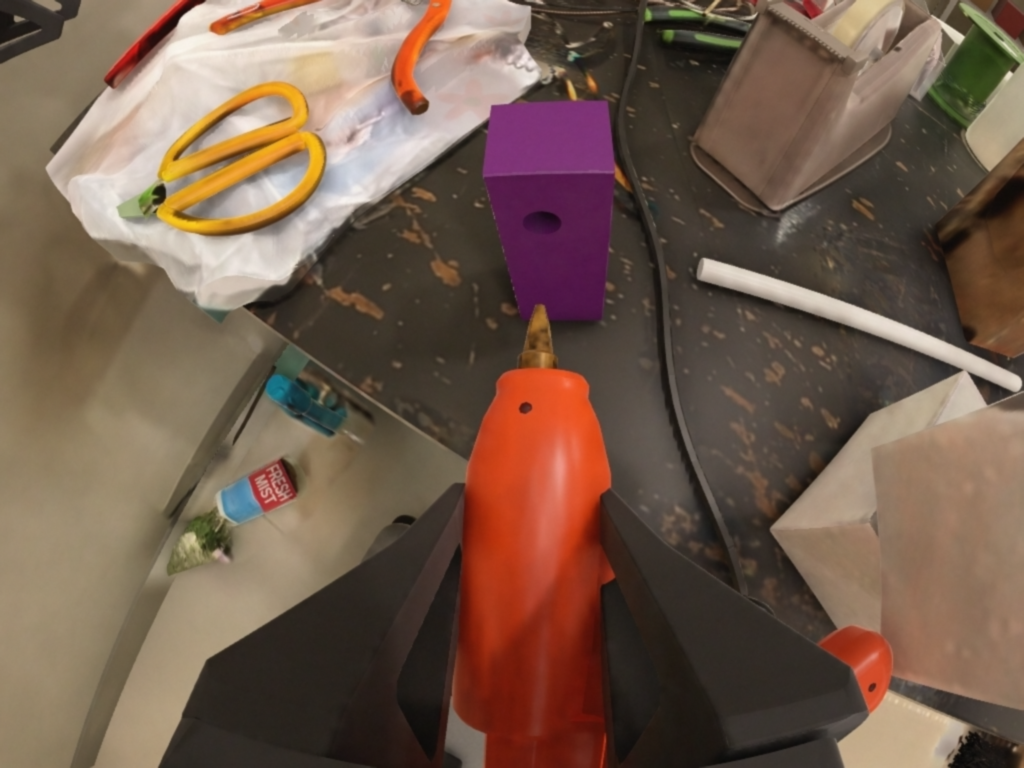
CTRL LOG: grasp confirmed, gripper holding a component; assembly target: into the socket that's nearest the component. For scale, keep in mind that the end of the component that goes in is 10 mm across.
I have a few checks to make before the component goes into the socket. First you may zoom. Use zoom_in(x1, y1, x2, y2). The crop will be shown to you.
zoom_in(360, 140, 660, 440)
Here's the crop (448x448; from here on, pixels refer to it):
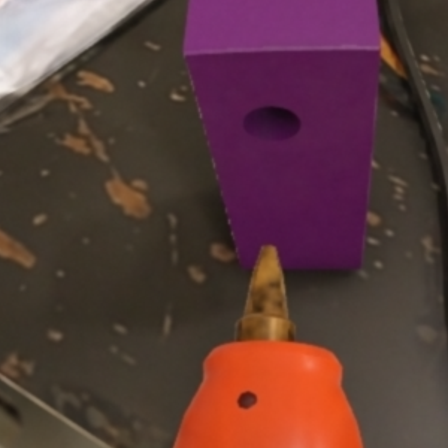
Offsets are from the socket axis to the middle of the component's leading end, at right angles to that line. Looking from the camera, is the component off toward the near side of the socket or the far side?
Near side
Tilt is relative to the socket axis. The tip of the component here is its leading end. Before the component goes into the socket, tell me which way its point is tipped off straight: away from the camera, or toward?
Toward
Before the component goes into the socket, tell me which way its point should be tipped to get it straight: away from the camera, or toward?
Away
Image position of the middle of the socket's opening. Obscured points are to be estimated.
(271, 124)
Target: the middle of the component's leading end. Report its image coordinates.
(268, 247)
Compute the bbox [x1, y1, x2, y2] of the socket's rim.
[242, 106, 301, 140]
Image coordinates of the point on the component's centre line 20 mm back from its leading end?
(264, 360)
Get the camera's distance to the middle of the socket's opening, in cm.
14.0 cm
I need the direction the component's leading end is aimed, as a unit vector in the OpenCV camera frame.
[0.06, -0.97, 0.22]
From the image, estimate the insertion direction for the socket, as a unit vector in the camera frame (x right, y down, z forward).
[0.05, -0.95, 0.30]
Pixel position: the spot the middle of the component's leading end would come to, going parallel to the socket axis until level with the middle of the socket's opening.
(272, 116)
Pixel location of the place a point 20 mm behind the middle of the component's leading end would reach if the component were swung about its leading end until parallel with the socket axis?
(265, 358)
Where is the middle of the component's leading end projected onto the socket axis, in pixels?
(268, 254)
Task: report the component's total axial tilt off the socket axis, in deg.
4°
